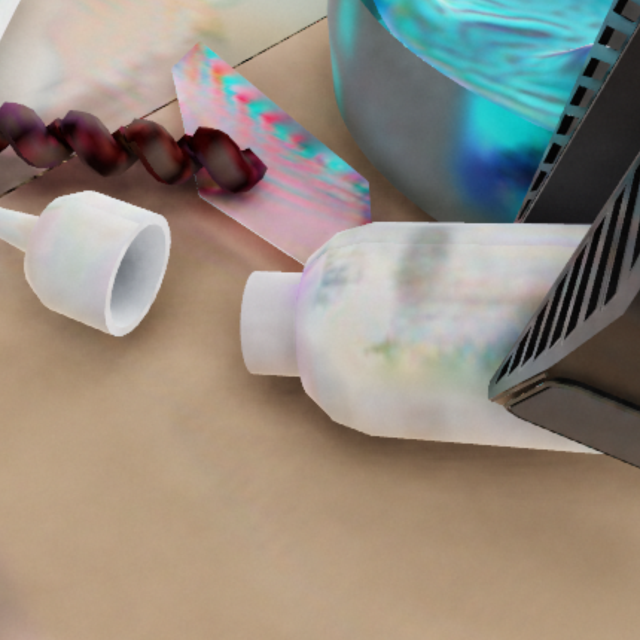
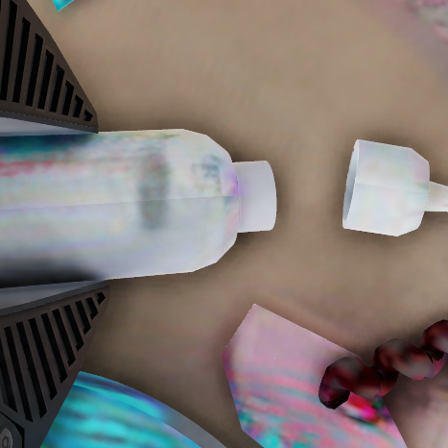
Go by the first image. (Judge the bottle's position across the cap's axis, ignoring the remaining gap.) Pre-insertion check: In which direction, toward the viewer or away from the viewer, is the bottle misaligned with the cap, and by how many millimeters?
Away from the viewer, 7.5 mm
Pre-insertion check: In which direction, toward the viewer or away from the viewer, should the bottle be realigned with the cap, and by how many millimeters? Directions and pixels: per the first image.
Toward the viewer, 7.5 mm
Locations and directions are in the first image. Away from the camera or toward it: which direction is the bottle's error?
Away from the camera.
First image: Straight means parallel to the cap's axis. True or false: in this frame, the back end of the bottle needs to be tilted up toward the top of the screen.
False
